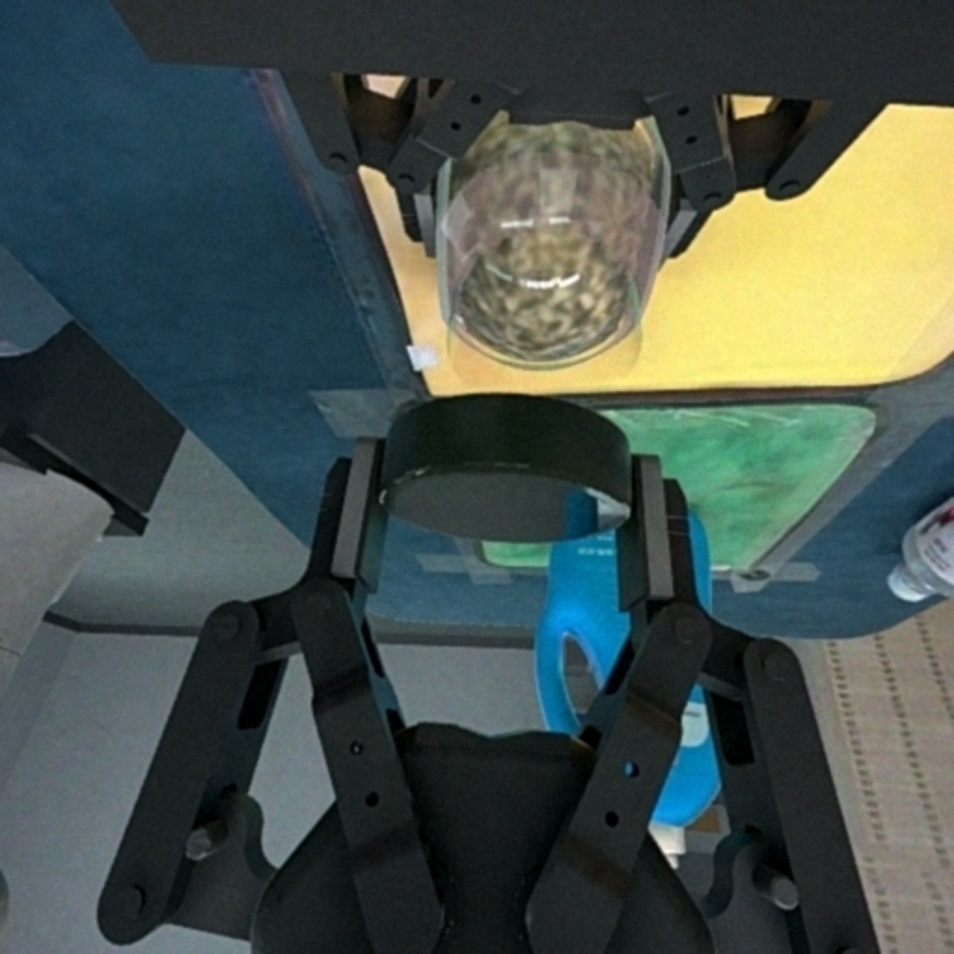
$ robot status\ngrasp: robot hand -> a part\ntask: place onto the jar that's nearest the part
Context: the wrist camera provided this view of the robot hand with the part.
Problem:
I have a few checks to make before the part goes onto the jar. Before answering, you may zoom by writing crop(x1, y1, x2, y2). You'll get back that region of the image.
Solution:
crop(360, 210, 720, 570)
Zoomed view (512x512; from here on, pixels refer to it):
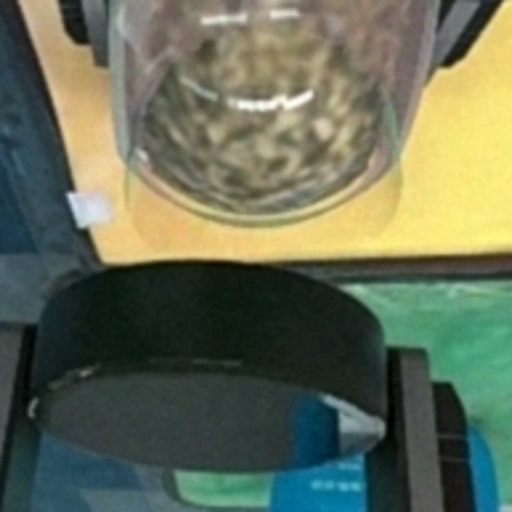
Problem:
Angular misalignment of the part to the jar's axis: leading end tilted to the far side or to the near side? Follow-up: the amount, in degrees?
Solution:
10.6° to the near side
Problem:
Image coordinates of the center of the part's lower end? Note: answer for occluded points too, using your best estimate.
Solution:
(209, 342)
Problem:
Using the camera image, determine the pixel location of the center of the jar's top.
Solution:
(260, 166)
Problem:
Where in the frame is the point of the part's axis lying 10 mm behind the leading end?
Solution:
(206, 391)
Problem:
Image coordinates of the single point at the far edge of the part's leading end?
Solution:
(211, 398)
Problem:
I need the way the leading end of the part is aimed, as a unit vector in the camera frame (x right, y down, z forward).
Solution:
[0.07, -0.93, 0.35]
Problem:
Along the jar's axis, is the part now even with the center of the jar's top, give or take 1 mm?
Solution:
No
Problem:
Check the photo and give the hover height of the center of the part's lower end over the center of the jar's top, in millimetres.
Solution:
49
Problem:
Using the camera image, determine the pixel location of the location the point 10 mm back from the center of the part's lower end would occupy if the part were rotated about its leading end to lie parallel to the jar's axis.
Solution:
(206, 387)
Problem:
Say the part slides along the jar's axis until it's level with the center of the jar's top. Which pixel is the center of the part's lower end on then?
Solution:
(218, 163)
